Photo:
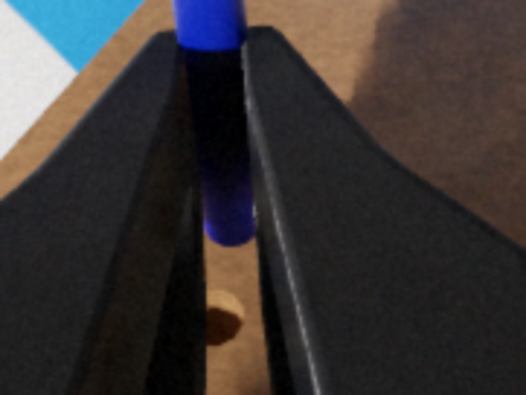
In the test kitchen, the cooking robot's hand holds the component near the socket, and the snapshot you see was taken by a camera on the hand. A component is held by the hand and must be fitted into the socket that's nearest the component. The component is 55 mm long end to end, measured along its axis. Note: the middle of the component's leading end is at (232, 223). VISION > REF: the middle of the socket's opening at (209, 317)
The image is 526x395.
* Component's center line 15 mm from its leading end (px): (222, 129)
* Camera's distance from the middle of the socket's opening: 11.8 cm
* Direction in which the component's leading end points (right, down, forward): [0.06, 0.61, 0.79]
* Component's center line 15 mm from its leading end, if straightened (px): (219, 124)
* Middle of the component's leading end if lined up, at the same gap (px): (196, 240)
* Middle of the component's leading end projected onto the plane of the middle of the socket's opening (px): (242, 301)
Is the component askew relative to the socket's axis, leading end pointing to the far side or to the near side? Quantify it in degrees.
3° to the far side
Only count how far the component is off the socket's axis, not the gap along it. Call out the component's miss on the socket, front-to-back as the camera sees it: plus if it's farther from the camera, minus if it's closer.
+1.5 mm
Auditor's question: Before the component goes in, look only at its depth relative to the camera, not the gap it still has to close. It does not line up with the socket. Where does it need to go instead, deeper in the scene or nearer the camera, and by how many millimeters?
Nearer the camera, 1.5 mm
